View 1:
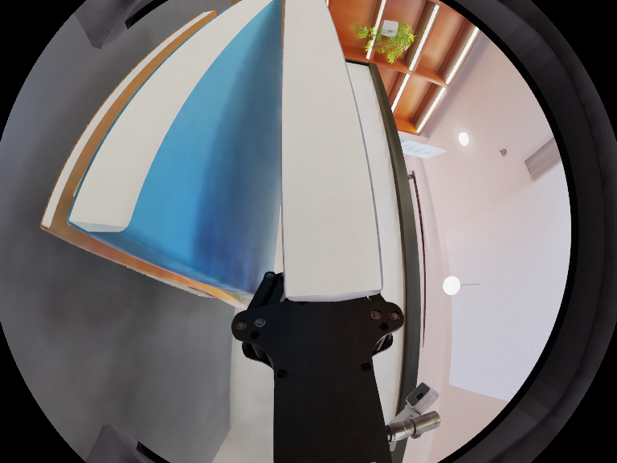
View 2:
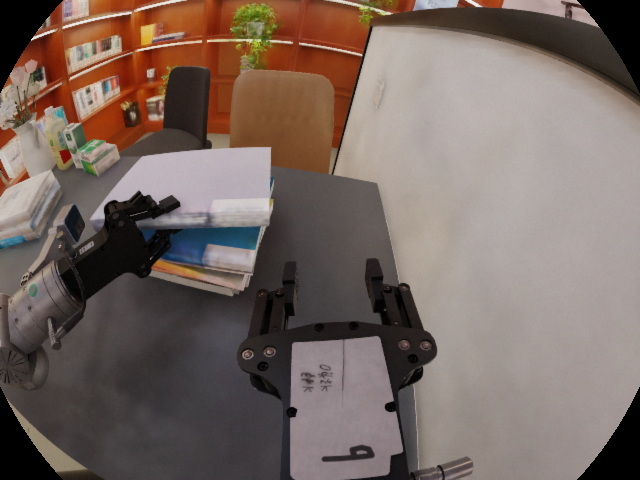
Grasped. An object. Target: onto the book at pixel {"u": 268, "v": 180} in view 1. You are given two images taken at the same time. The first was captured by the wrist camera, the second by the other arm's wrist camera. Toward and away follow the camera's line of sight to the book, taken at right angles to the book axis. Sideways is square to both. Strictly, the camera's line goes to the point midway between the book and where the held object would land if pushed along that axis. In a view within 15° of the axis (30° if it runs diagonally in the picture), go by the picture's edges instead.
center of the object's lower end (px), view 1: (293, 171)
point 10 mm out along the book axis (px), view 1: (282, 181)
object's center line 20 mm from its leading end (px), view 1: (318, 170)
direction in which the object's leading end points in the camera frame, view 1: [-1.00, 0.05, -0.03]
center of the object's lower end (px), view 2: (188, 188)
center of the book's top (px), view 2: (184, 204)
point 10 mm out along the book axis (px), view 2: (182, 198)
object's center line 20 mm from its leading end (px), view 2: (186, 175)
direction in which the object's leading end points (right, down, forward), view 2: [-0.11, 0.73, 0.68]
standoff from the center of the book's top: 17 mm
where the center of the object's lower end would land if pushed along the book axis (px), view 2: (191, 198)
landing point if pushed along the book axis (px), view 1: (271, 170)
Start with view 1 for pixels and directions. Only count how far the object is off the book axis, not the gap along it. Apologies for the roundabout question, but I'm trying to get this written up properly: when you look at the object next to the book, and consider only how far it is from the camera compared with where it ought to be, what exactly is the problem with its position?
It's too far from the camera
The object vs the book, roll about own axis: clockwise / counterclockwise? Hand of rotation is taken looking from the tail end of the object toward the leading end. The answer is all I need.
counterclockwise
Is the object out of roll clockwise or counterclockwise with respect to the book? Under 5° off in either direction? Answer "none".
counterclockwise
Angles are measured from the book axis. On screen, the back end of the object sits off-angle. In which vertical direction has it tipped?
Up
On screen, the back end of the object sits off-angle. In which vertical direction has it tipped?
Up
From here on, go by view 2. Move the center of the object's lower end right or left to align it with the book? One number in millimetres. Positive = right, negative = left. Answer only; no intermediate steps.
-12
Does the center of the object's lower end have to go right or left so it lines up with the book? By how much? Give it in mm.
left, 12 mm
